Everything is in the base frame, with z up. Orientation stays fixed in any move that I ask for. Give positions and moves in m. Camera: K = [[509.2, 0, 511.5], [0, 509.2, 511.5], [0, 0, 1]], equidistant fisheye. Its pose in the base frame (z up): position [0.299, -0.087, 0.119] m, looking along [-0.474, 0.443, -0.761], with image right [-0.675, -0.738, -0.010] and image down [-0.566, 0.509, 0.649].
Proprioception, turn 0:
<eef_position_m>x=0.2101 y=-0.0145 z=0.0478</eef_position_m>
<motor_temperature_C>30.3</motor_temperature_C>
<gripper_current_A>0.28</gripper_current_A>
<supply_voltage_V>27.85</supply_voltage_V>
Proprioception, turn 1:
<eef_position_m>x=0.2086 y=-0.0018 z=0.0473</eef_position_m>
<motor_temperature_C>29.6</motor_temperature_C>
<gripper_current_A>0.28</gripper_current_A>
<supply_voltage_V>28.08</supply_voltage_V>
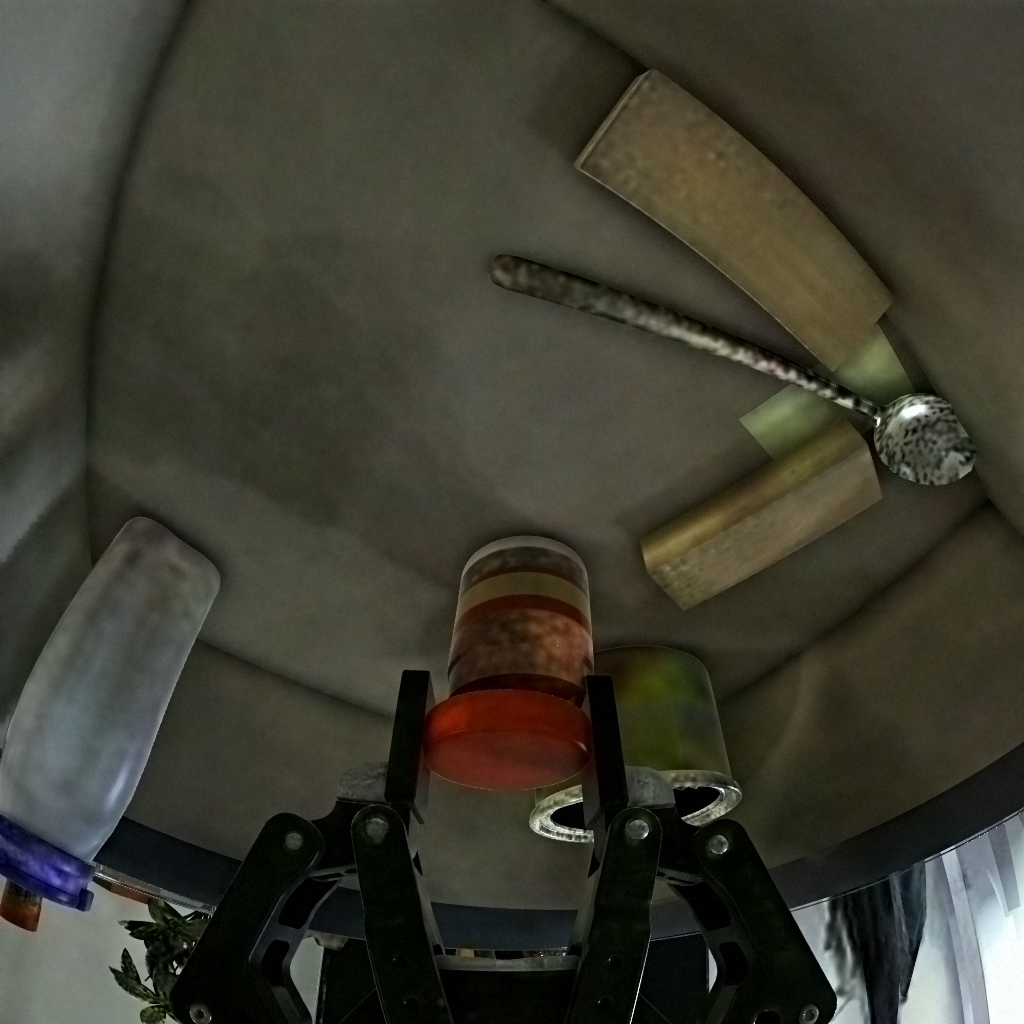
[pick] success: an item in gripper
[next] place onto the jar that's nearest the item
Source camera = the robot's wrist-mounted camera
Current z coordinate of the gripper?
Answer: 0.0473
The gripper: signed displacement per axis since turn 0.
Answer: x=-0.0015 y=0.0127 z=-0.0005
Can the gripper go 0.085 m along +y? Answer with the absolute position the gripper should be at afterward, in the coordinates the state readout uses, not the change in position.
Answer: x=0.2086 y=0.0832 z=0.0473
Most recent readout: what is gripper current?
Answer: 0.28 A
